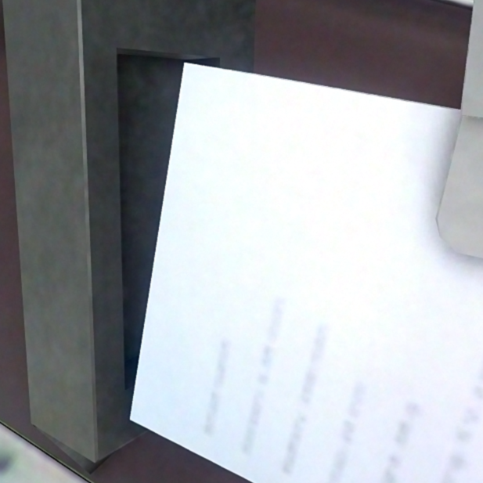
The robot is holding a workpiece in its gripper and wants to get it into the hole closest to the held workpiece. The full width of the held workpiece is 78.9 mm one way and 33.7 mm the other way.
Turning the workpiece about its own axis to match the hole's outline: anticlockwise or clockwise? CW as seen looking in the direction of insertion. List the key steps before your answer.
Across its leading end, its midline runs from [168, 389] to [223, 68]
Matched to the hole, that would run from [171, 386] to [220, 68]
So it's rolled about 2° clockwise
Answer: Anticlockwise
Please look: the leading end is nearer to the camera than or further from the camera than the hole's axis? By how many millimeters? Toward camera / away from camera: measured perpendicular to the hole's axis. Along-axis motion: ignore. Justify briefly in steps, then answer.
Leading end at [193, 242], hole at [173, 219]
Gap along the axis ≈ 13.5 mm
Pushed straight in, it lands at [152, 234]
Its miss has a component of 18.2 px nearer to the camera
Scale that way ≈ 2.67 px/mm
Offset = 18.2 / 2.67 = 6.8 mm
Answer: 6.8 mm nearer
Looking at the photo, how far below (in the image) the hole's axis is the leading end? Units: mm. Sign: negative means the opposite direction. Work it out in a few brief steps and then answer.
Leading end at [193, 242], hole at [173, 219]
Gap along the axis ≈ 13.5 mm
Pushed straight in, it lands at [152, 234]
Its miss has a component of 18.5 px toward the bottom of the picture
Scale that way ≈ 3.96 px/mm
Offset = 18.5 / 3.96 = 4.7 mm
Answer: +4.7
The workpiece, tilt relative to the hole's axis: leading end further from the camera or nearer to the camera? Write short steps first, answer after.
If it were straight, the workpiece would be seen about 51° from end-on
It's seen about 65° from end-on
Its back end leans 65 - 51 = 14° further from the camera, so its leading end points nearer to the camera
Answer: Nearer
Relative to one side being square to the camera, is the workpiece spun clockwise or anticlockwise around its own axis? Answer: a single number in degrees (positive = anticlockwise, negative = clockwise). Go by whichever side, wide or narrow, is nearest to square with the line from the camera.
+19
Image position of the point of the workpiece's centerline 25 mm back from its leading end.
[293, 276]
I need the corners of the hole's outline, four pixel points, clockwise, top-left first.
[116, 47], [219, 57], [215, 344], [124, 390]
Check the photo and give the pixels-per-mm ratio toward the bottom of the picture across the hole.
3.9
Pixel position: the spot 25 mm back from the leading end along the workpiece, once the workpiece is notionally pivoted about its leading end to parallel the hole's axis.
[286, 262]
